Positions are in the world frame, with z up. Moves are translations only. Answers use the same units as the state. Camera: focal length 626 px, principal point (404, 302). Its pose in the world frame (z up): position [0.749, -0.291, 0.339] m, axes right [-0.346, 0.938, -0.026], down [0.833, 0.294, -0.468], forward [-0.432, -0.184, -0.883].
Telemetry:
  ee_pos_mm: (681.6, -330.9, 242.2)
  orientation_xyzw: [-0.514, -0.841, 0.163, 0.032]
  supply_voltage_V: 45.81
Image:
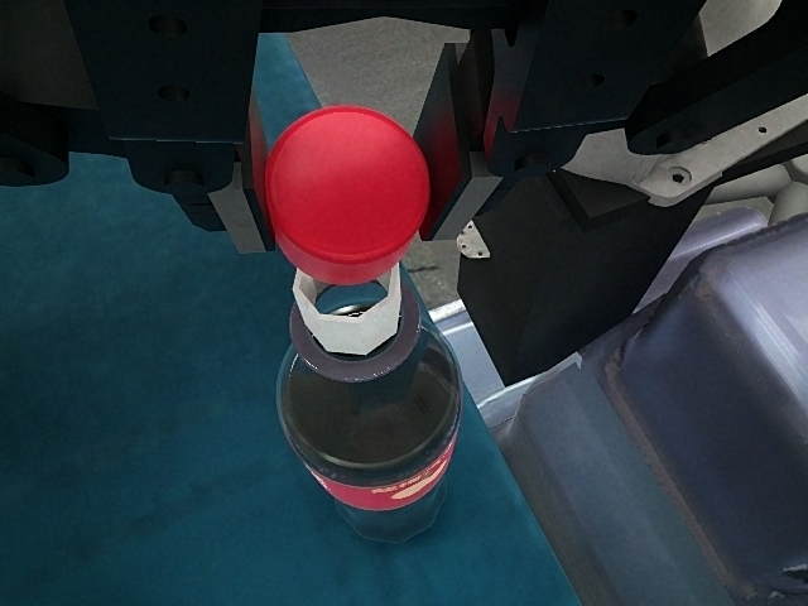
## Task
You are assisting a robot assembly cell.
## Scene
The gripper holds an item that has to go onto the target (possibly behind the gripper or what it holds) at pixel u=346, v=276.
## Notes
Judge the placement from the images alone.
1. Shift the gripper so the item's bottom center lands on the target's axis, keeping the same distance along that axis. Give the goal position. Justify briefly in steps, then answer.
Now at (681.6, -330.9, 242.2)
Move by (5.7, 1.0, 0.0)
x: 681.6 + 5.7 = 687.3
y: -330.9 + 1.0 = -329.9
z: 242.2 + 0.0 = 242.2
=> (687.3, -329.9, 242.2)
